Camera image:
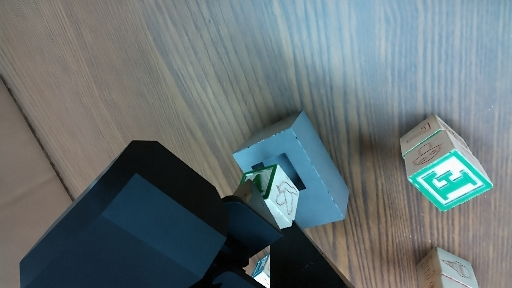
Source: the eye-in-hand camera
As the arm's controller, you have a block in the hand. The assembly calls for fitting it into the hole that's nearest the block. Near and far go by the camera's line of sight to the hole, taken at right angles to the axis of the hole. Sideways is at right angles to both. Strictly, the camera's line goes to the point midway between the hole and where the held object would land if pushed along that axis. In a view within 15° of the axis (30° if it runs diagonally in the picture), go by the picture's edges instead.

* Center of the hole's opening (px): [278, 177]
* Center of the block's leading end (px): [271, 181]
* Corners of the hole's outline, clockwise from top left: [250, 166], [284, 152], [306, 188], [271, 199]
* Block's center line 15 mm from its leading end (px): [266, 198]
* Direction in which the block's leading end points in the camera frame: [0.25, -0.66, 0.71]
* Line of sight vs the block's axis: 51 deg
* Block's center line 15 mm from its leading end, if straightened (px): [264, 193]
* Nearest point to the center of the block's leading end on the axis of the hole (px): [268, 193]
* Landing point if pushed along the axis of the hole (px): [280, 166]

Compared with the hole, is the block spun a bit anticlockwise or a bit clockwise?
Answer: clockwise

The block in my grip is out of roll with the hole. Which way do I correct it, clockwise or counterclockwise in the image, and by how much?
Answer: Counterclockwise, by 4°.

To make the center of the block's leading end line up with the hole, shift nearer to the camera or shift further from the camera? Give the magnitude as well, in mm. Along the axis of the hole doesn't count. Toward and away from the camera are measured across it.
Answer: Further, 10 mm

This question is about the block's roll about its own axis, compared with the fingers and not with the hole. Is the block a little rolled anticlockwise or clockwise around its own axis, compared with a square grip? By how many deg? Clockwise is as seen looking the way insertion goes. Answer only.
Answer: Clockwise, 11 deg

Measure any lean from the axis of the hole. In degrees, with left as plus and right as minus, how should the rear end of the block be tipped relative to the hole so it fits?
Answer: +12°

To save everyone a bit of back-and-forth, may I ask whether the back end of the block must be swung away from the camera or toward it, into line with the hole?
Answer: Toward

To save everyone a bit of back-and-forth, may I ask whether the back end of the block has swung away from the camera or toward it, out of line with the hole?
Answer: Away
